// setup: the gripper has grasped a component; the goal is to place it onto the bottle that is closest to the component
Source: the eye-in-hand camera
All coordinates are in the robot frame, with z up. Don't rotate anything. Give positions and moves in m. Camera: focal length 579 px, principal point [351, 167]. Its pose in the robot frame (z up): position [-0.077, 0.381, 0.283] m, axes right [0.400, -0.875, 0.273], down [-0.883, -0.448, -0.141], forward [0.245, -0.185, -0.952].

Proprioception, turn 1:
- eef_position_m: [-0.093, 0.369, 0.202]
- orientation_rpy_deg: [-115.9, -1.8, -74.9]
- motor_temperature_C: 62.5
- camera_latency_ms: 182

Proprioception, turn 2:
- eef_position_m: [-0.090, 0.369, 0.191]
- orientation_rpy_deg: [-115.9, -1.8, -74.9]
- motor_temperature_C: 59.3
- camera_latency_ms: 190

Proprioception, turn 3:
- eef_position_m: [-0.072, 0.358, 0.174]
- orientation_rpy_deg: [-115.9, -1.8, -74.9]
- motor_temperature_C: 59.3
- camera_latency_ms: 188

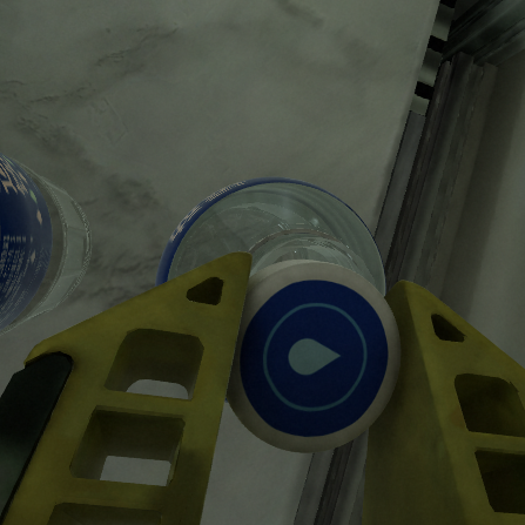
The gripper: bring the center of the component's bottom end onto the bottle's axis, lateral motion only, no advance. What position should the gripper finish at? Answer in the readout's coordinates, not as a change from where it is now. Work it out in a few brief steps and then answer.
Now at [-0.072, 0.358, 0.174]
Move by [0.007, 0.000, 0.000]
x: -0.072 + 0.007 = -0.065
y: 0.358 + 0.000 = 0.358
z: 0.174 + 0.000 = 0.174
Answer: [-0.065, 0.358, 0.174]

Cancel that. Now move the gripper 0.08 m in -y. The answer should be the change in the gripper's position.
[0.000, -0.080, 0.000]

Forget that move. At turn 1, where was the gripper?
[-0.093, 0.369, 0.202]
